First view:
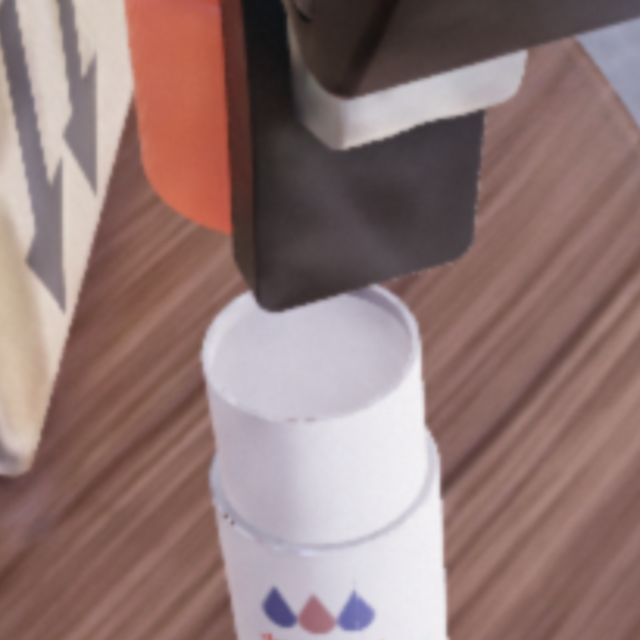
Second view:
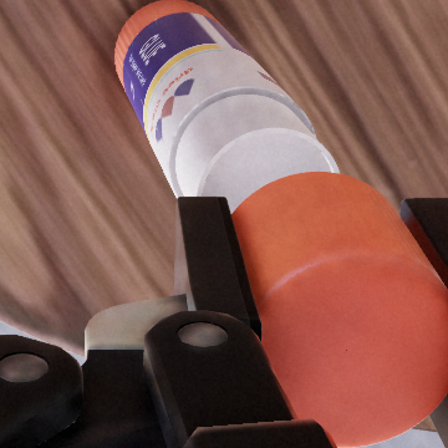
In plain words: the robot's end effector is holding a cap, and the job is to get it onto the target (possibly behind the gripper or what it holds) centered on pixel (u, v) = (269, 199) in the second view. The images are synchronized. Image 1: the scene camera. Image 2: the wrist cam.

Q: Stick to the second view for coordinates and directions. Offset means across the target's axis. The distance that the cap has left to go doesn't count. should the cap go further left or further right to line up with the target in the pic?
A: further right
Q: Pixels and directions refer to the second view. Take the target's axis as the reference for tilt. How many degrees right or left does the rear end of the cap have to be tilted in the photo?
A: 4° right.
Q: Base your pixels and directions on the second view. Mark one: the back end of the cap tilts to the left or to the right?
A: left
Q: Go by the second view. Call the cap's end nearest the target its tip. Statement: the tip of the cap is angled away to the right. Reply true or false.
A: true
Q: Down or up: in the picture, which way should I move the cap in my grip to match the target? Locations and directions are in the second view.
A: down
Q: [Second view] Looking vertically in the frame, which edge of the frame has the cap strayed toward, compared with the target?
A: The top edge
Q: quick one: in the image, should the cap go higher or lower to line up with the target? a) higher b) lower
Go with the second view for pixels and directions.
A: b
